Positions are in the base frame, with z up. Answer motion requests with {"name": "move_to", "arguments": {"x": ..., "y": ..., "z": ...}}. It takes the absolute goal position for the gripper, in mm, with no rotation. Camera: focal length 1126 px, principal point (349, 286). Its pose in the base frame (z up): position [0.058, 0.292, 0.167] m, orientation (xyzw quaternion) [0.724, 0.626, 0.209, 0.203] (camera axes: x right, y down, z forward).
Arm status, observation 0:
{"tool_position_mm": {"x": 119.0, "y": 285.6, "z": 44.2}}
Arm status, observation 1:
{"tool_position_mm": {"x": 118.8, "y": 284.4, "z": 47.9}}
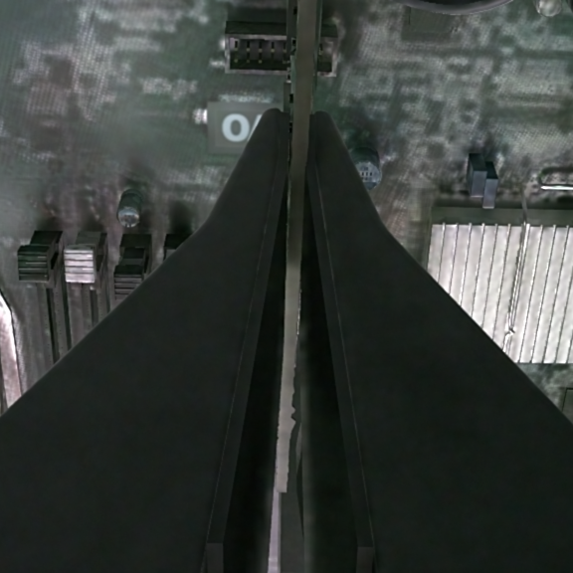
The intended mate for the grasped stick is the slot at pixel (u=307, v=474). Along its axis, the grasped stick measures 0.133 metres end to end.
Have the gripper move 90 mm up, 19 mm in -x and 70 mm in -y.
{"name": "move_to", "arguments": {"x": 99.8, "y": 214.4, "z": 137.9}}
